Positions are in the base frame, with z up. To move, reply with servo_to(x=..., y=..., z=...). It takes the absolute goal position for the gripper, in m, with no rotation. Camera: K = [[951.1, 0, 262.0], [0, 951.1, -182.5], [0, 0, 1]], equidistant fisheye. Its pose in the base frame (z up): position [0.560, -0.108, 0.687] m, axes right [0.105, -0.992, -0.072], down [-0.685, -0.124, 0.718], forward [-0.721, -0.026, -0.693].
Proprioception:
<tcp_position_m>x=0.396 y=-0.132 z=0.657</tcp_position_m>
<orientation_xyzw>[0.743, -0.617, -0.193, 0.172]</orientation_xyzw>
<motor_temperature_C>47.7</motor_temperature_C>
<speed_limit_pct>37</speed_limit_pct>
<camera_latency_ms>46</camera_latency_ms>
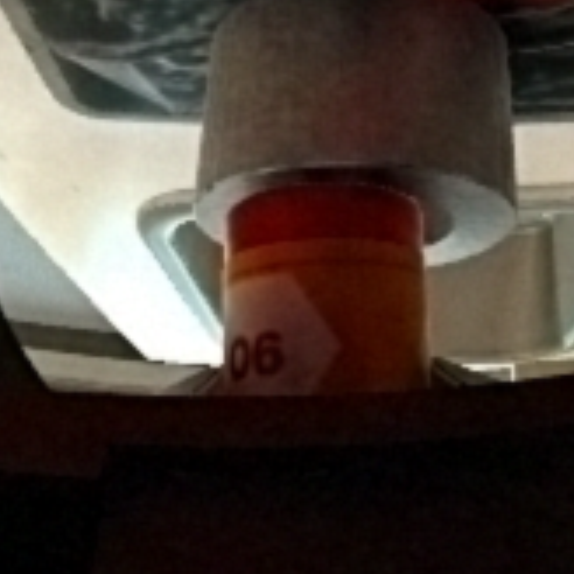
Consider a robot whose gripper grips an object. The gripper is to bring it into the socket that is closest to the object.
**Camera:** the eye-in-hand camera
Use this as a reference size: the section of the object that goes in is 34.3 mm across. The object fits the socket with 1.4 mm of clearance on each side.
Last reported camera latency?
46 ms
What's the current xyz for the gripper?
x=0.396 y=-0.132 z=0.657
